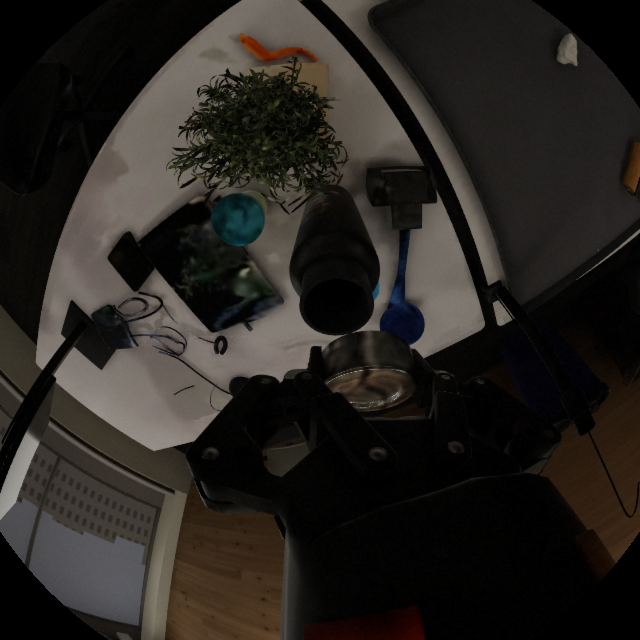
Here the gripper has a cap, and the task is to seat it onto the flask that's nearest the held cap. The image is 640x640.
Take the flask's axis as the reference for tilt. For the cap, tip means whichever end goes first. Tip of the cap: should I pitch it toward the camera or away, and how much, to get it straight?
Away, 9°
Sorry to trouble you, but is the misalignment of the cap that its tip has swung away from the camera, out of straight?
No
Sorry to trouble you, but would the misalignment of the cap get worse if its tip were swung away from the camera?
No
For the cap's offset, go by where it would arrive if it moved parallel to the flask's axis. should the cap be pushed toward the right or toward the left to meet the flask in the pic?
toward the left
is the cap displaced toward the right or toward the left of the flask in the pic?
toward the right
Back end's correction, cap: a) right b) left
a
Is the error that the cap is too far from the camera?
Yes
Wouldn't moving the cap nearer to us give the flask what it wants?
Yes
